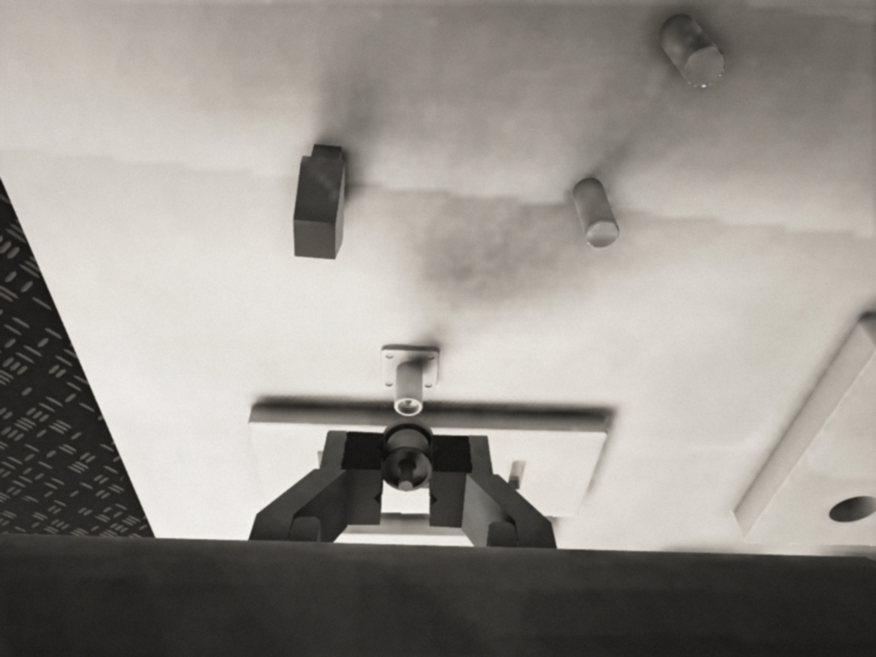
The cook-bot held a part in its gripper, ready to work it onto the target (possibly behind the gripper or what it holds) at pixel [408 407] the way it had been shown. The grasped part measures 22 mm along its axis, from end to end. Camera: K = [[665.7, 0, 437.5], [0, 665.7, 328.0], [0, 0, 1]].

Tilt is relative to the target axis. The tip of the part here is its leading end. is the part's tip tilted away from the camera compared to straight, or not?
yes
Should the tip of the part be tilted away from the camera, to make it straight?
No
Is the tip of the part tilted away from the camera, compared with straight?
Yes
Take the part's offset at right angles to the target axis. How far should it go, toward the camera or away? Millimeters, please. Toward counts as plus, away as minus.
-1.5 mm
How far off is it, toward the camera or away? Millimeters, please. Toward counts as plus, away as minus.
+1.5 mm
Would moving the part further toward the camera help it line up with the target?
No
